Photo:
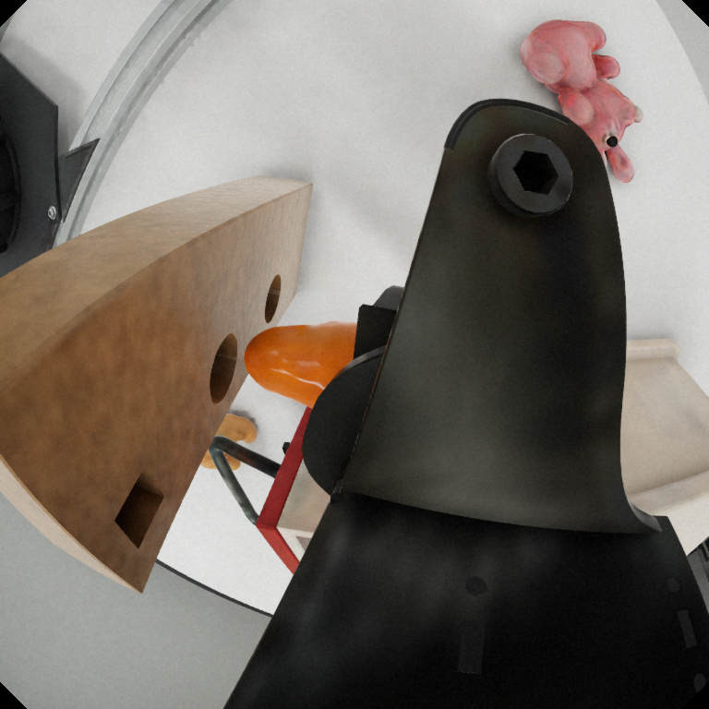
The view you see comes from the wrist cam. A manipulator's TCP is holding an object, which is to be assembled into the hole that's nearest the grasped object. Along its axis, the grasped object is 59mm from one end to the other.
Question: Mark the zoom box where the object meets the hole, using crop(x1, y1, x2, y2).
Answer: crop(190, 250, 430, 490)
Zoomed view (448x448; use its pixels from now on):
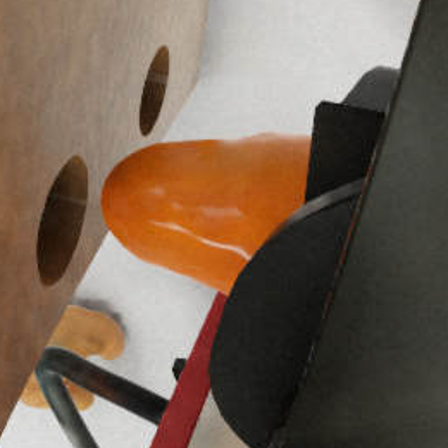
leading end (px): [101, 192]
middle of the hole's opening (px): [63, 221]
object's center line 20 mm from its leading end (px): [249, 218]
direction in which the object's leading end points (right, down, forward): [-0.97, -0.17, -0.19]
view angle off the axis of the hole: 71 deg
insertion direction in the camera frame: [-0.97, -0.23, -0.03]
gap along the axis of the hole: 6 mm
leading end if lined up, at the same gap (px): [104, 232]
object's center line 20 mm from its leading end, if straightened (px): [248, 228]
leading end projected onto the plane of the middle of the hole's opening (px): [58, 182]
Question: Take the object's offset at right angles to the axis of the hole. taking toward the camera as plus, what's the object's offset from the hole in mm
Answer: +6 mm
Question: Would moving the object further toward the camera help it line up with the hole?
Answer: No
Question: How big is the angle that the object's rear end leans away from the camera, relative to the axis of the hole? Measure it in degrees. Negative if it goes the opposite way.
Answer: +9
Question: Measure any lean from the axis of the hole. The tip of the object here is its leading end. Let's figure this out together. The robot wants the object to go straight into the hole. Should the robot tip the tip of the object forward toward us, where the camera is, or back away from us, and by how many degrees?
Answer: Back away from us, 9 degrees.
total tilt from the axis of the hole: 10 deg
